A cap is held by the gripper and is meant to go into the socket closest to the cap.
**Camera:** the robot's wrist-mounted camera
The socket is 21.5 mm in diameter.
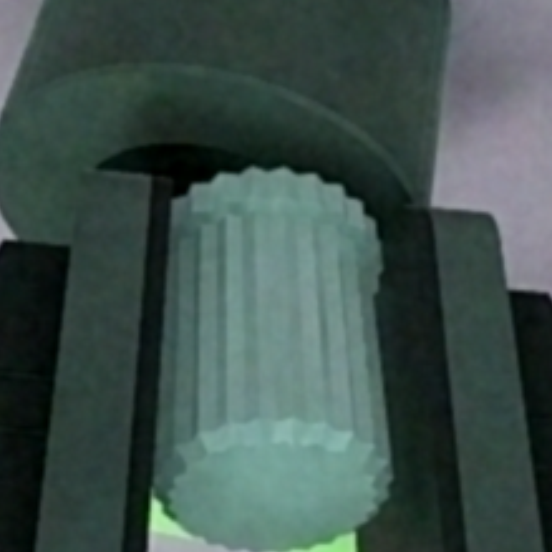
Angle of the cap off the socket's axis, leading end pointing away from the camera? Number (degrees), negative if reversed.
10
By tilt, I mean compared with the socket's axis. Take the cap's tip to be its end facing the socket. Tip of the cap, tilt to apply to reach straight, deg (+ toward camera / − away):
10°
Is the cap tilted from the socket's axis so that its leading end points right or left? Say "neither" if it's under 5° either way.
left
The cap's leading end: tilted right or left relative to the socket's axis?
left
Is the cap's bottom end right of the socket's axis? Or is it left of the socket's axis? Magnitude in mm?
right, 5.5 mm
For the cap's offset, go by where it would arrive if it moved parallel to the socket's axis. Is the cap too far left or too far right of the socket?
right
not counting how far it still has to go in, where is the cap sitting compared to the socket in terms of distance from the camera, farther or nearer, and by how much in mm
nearer, 6.0 mm
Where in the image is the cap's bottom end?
(264, 251)
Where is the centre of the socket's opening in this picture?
(203, 223)
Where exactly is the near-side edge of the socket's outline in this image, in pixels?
(217, 147)
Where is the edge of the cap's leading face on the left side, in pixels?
(149, 239)
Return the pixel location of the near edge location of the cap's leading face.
(281, 167)
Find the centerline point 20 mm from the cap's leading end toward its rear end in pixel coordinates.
(271, 459)
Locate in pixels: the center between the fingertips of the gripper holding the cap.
(269, 329)
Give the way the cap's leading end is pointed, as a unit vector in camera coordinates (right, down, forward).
[-0.03, -0.73, 0.68]
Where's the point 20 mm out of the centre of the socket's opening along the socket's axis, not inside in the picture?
(154, 428)
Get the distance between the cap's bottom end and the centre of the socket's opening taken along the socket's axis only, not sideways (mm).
5.5 mm
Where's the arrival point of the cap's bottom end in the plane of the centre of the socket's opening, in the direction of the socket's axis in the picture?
(275, 197)
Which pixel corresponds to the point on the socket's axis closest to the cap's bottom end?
(190, 276)
